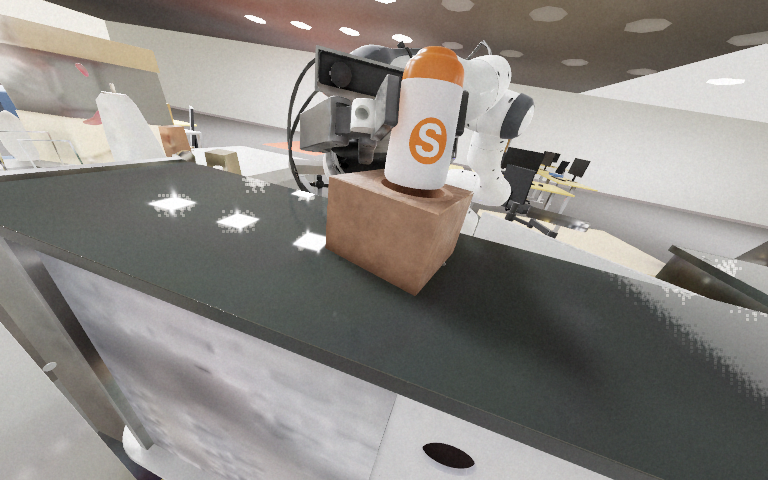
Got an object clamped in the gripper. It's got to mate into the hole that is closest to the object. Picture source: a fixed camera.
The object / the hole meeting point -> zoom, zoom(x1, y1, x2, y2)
zoom(290, 0, 530, 240)
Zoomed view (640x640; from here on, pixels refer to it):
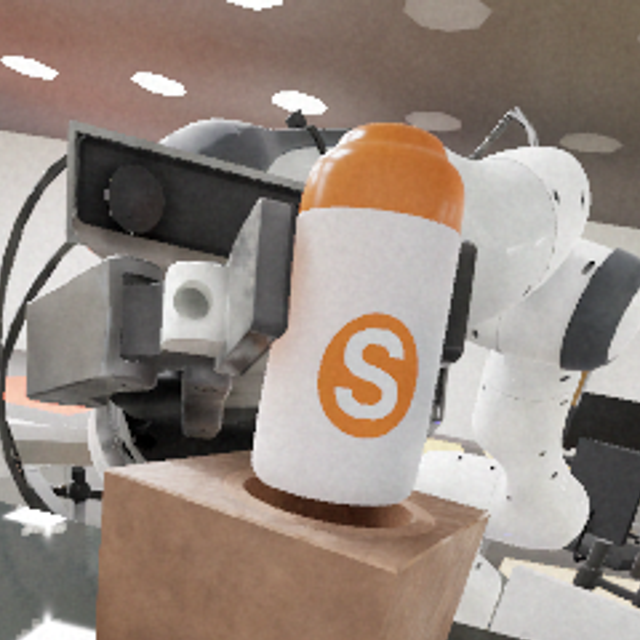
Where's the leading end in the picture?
x=329, y=489
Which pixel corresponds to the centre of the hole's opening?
x=328, y=498
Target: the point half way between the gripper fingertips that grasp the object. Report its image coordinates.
x=374, y=281
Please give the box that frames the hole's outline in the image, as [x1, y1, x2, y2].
[243, 474, 413, 528]
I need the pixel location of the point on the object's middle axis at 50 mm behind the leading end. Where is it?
x=382, y=206
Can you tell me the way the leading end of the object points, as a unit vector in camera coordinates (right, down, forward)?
[-0.13, 0.90, 0.42]
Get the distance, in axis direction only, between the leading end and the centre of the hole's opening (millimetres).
3 mm
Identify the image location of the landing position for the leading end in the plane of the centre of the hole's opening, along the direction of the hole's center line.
x=326, y=504
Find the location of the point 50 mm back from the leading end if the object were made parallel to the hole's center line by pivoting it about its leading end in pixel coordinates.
x=393, y=205
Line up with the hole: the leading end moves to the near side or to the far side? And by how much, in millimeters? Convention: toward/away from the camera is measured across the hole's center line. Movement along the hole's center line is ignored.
Hard to tell from this view: probably between 3 mm to the near side and 8 mm to the far side. A closer look or another angle would help.
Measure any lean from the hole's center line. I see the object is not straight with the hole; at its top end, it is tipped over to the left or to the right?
It is tipped to the left.
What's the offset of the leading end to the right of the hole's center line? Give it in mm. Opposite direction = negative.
0
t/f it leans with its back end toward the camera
false
